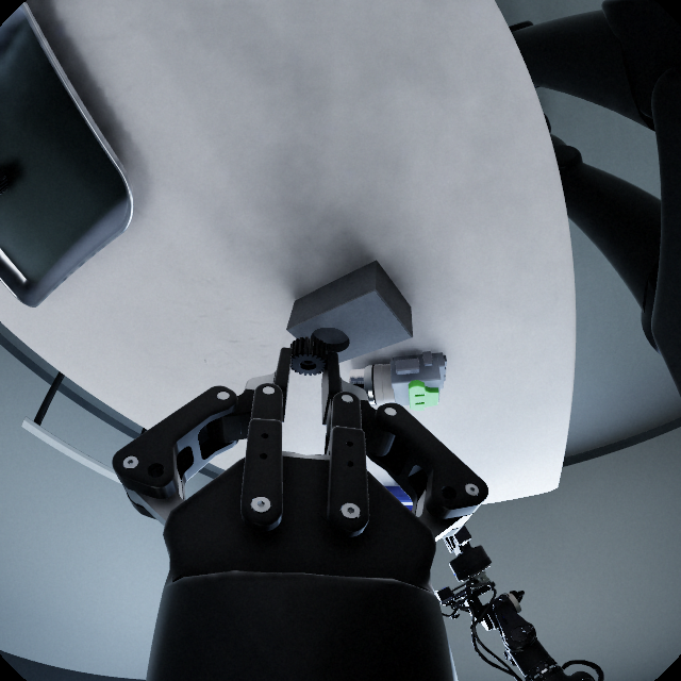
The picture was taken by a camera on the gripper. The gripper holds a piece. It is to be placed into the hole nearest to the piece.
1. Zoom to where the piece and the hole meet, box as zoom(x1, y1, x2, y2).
zoom(230, 240, 380, 390)
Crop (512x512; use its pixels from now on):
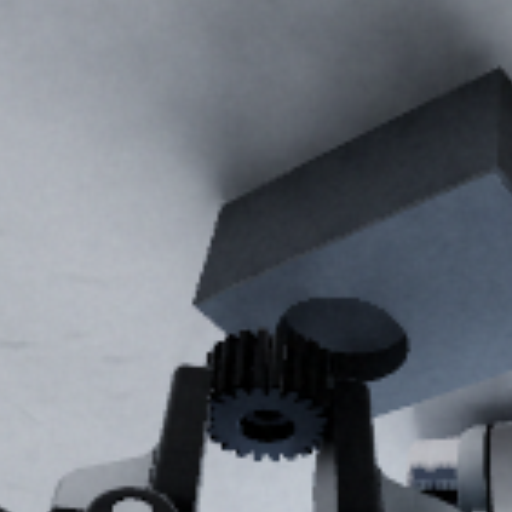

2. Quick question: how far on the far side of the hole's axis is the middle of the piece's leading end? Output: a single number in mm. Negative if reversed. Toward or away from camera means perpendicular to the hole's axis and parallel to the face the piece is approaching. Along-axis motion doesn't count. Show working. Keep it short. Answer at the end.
Leading end at (270, 367), hole at (341, 342)
Gap along the axis ≈ 10.4 mm
Pushed straight in, it lands at (281, 319)
Its miss has a component of 11.0 px towards the camera
Scale that way ≈ 3.72 px/mm
Offset = 11.0 / 3.72 = 3.0 mm
Answer: -3.0
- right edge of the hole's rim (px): (408, 354)
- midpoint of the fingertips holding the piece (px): (265, 420)
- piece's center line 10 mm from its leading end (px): (266, 417)
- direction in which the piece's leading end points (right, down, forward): [0.01, -0.78, 0.63]
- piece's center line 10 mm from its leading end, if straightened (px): (260, 416)
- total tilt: 6°
